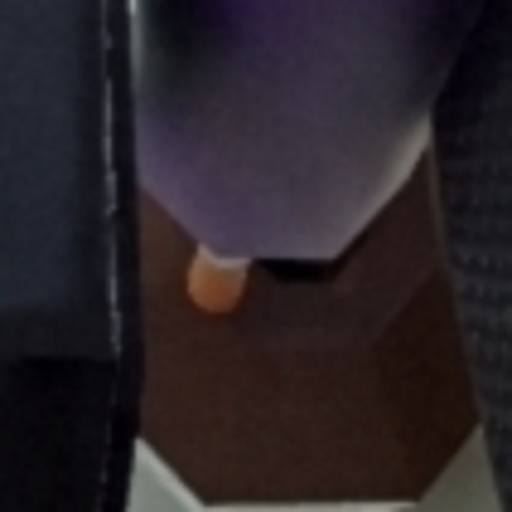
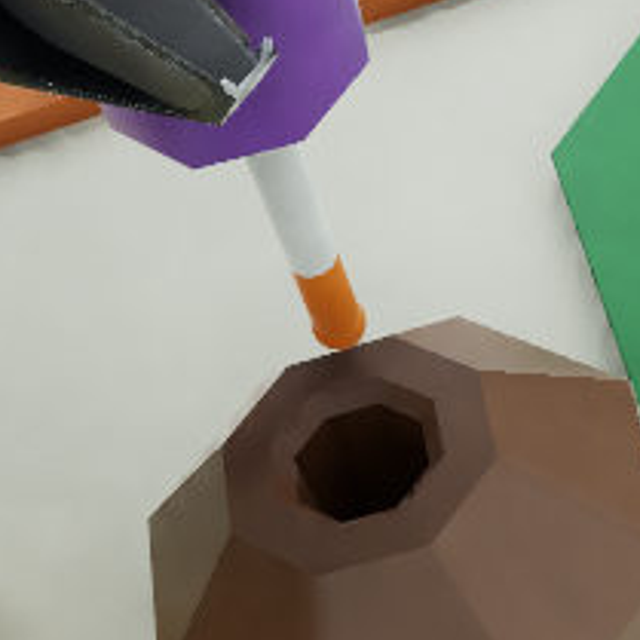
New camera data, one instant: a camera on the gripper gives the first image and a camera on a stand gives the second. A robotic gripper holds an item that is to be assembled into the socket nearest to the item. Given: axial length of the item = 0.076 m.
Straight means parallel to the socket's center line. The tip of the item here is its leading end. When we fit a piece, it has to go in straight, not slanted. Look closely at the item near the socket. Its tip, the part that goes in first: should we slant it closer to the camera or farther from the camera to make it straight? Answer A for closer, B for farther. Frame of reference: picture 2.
A

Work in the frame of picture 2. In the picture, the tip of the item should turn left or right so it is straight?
right

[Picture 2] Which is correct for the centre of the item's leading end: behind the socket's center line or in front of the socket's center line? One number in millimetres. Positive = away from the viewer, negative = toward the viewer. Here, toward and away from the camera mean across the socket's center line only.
9.9
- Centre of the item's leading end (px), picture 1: (213,289)
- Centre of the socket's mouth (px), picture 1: (302,210)
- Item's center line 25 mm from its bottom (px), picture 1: (246,180)
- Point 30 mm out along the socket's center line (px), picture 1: (341,129)
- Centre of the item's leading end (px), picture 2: (344,337)
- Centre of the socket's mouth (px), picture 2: (354,451)
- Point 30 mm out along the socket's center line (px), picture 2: (229,198)
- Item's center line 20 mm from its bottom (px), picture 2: (288,195)
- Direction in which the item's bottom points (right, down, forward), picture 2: [0.27, 0.52, 0.81]
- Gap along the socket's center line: 2.1 mm
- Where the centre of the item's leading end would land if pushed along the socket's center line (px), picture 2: (351,353)
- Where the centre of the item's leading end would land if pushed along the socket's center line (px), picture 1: (212,293)

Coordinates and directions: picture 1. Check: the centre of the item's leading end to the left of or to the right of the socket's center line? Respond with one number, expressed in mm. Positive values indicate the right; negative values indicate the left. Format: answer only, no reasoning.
-8.0

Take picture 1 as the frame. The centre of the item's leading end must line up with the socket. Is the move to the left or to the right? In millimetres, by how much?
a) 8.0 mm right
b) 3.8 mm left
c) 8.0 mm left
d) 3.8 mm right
a
